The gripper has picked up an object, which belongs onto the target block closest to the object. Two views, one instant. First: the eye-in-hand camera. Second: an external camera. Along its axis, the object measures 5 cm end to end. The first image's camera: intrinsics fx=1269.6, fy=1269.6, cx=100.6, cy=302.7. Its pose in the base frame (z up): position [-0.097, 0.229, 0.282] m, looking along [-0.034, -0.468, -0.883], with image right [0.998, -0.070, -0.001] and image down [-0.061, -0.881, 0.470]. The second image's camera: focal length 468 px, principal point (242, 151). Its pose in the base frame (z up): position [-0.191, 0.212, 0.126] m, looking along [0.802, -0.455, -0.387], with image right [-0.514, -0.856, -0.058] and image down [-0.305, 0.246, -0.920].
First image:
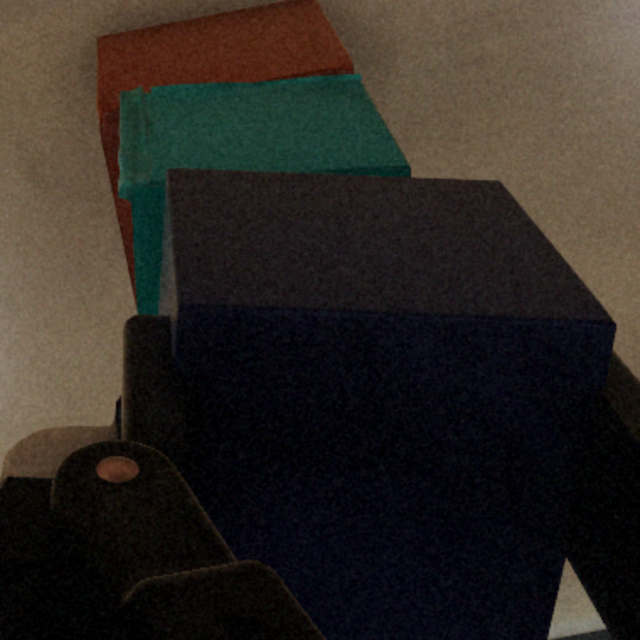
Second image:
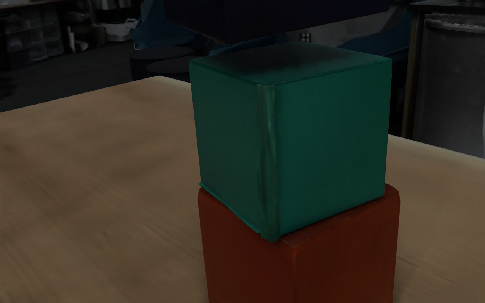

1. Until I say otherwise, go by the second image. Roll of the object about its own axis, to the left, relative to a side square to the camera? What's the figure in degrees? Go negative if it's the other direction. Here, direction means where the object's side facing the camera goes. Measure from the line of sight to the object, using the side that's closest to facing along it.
-27.4
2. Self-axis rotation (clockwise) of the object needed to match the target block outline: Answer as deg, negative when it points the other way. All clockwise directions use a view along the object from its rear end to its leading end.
-5.9
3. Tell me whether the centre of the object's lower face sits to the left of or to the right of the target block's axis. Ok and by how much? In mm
left, 5.1 mm
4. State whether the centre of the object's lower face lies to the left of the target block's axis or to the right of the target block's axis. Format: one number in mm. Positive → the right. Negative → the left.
-5.1
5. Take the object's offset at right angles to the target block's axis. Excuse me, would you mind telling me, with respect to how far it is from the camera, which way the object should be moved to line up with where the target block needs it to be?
Nearer the camera
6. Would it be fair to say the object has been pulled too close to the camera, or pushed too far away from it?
pushed
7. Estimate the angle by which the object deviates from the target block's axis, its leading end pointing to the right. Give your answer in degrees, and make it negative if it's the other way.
2.3
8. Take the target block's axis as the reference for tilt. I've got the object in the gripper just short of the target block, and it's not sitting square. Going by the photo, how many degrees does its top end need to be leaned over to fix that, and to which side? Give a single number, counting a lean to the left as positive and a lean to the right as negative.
-2.3°
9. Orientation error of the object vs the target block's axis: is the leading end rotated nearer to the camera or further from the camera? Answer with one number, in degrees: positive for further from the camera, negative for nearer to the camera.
3.0
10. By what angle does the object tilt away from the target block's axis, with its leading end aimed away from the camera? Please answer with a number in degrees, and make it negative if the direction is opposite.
3.0
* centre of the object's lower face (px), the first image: (316, 323)
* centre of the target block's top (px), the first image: (266, 299)
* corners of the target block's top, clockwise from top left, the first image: (118, 182), (413, 163), (402, 405), (134, 421)
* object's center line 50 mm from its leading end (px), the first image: (370, 502)
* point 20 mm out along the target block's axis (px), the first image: (281, 361)
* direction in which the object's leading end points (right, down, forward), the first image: [0.03, -0.41, 0.91]
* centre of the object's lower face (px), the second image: (268, 16)
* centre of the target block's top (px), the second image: (286, 58)
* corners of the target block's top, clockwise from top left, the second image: (186, 59), (298, 39), (398, 58), (266, 87)
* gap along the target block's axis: 12.0 mm
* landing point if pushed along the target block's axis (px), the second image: (269, 56)
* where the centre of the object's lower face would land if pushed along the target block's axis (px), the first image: (306, 288)
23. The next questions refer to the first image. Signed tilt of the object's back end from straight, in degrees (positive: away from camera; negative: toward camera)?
-3.8°
